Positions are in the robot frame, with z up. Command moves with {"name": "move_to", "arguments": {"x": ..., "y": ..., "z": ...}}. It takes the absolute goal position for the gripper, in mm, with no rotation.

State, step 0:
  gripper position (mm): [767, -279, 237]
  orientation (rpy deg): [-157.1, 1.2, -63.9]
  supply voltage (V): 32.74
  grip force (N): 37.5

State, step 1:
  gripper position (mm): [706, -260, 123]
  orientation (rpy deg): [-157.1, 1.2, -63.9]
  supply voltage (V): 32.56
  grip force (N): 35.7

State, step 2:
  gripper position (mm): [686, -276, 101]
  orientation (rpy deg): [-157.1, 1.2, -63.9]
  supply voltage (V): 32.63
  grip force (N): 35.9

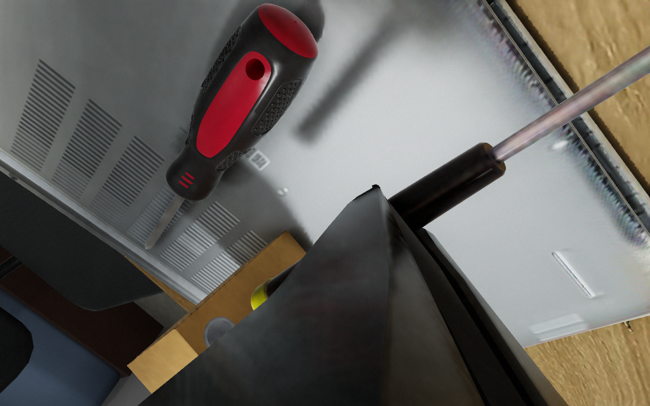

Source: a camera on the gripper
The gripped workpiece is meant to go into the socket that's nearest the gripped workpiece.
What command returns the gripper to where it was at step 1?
{"name": "move_to", "arguments": {"x": 706, "y": -260, "z": 123}}
